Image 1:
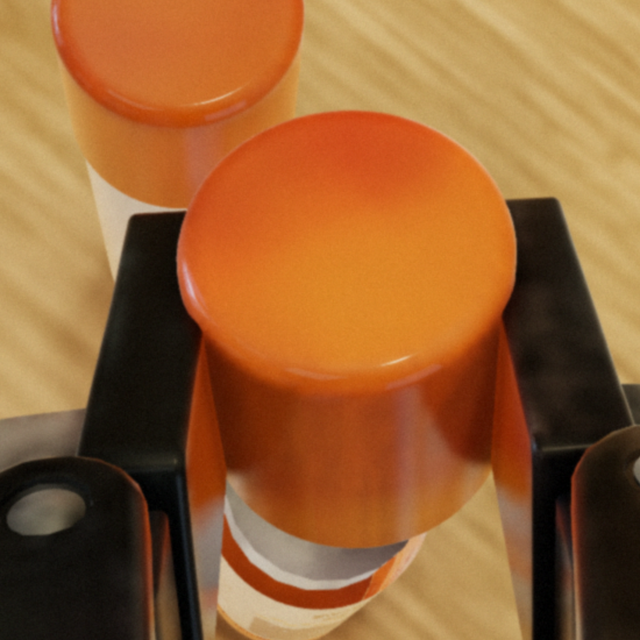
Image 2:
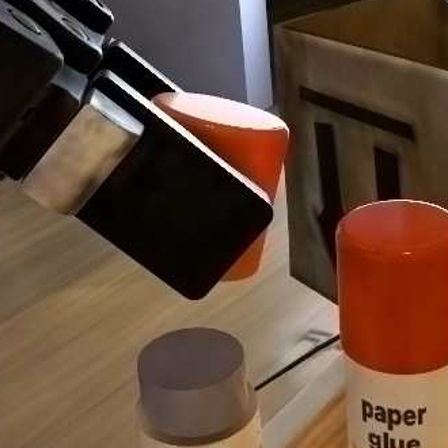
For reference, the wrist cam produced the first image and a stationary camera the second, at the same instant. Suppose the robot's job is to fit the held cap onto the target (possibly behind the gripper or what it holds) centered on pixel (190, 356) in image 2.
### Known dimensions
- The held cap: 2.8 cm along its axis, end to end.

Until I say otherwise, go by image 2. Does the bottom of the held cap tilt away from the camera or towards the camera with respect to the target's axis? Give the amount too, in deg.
towards, 5°
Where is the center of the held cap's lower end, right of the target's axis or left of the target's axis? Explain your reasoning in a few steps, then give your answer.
Bottom at [189, 252], target at [190, 356]
Gap along the axis ≈ 23.5 mm
Pushed straight on, it lands at [201, 358]
Its miss has a component of 10.6 px right
Scale that way ≈ 5.09 px/mm
Offset = 10.6 / 5.09 = 2.1 mm
Answer: right
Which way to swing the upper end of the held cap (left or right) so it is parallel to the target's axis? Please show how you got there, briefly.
Bottom at [189, 252]
20 mm back along its center line: [211, 152]
If it were straight, that would be at [177, 154]
The difference has a component of 34.2 px right
At about 5.54 px/mm, that's 34.2 / 5.54 = 6.2 mm
Its upper end leans asin(6.2 / 20) = 18° that way, so its bottom points left
Answer: left
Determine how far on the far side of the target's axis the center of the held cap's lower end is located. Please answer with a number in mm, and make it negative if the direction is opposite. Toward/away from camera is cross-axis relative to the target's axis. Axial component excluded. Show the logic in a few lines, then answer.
Bottom at [189, 252], target at [190, 356]
Gap along the axis ≈ 23.5 mm
Pushed straight on, it lands at [201, 358]
Its miss has a component of 3.2 px towards the camera
Scale that way ≈ 2.89 px/mm
Offset = 3.2 / 2.89 = 1.1 mm
Answer: -1.1
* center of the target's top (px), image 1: [328, 473]
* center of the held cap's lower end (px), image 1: [358, 409]
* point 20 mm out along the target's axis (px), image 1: [344, 440]
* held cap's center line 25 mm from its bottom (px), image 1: [349, 254]
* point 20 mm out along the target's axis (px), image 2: [179, 267]
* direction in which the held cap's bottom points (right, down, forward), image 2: [-0.21, 0.94, 0.26]
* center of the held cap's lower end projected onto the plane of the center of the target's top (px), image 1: [337, 452]
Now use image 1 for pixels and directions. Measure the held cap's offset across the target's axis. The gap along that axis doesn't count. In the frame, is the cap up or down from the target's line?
It's up from the line in the frame.
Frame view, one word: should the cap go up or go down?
down
